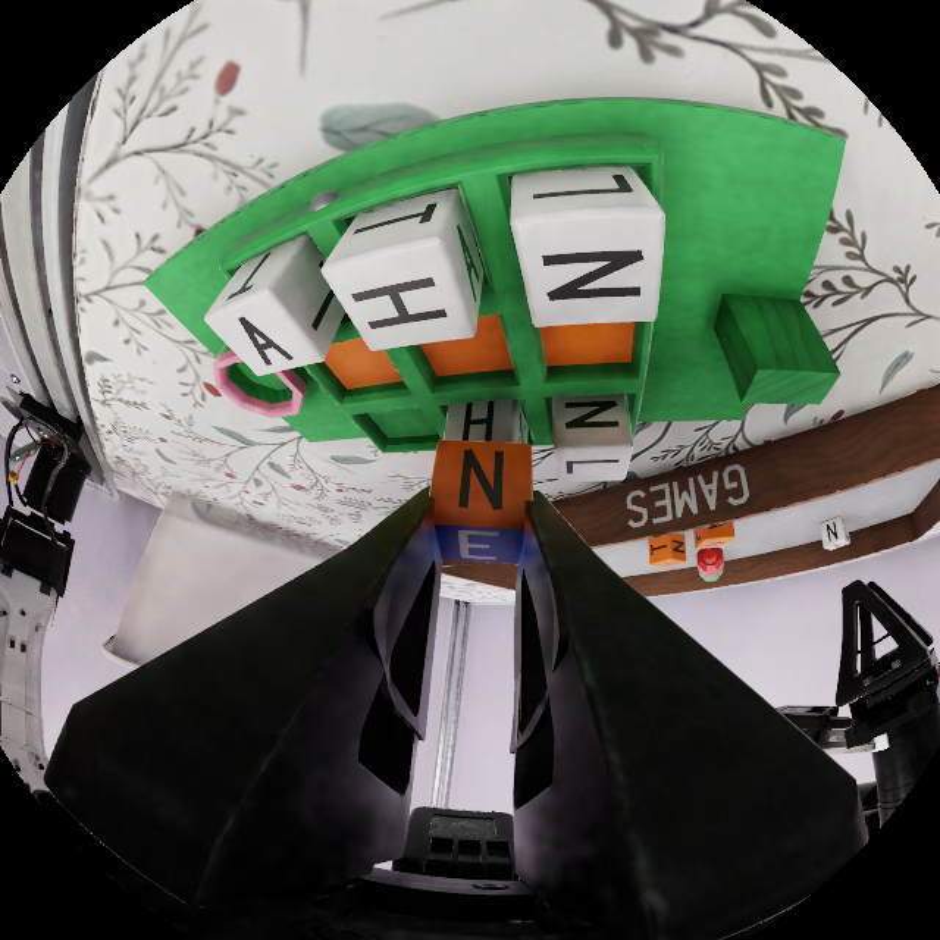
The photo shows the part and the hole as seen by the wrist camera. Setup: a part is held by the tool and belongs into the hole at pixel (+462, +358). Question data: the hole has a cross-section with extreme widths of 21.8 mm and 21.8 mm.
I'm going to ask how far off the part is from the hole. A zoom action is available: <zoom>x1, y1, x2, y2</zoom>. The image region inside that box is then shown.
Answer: <zoom>240, 250, 650, 660</zoom>
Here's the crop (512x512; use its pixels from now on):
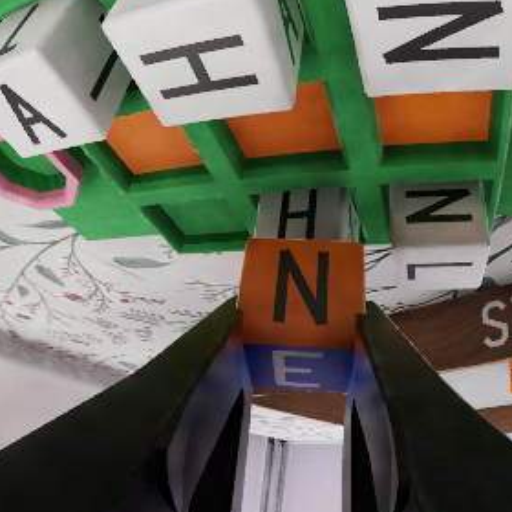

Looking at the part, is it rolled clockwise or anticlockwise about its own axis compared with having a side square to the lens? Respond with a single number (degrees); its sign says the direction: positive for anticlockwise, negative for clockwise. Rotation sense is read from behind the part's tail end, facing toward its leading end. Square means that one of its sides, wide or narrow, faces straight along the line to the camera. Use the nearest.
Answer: 2

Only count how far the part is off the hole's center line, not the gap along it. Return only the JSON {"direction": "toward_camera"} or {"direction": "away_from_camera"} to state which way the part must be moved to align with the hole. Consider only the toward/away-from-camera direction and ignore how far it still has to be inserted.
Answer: {"direction": "toward_camera"}

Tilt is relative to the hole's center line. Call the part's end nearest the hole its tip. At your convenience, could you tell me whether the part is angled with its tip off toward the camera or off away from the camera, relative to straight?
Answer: Away

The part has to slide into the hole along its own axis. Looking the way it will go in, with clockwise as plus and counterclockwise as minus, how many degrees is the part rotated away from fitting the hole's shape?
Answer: +13°

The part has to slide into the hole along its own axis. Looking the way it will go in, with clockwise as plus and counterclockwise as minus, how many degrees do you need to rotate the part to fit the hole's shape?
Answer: -13°

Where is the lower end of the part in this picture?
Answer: (304, 270)

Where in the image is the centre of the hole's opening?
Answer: (277, 136)

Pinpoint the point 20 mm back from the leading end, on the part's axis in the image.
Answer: (298, 370)

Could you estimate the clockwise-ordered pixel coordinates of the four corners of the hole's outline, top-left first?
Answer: (196, 101), (325, 81), (349, 169), (240, 179)

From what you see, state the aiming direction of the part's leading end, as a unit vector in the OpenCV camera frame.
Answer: [0.07, -0.82, 0.57]

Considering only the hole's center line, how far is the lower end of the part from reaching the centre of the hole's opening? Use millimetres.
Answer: 21.5 mm

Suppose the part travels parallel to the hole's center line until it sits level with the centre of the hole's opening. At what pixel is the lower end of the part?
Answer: (313, 178)

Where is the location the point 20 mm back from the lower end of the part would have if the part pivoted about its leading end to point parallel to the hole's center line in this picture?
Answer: (295, 376)
